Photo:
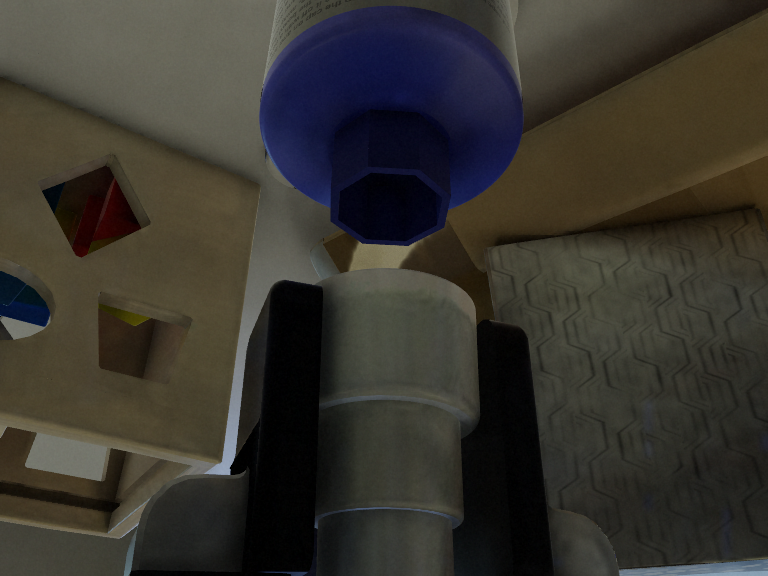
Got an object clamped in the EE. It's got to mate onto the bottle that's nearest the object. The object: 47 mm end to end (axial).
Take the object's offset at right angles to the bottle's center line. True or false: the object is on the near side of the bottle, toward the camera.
True
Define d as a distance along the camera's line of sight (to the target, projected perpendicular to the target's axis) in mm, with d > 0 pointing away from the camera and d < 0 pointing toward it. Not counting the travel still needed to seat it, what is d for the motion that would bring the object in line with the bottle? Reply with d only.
5.1
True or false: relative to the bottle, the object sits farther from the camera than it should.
False
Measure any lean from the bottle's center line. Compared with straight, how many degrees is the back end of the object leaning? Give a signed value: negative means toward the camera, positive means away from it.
+4°
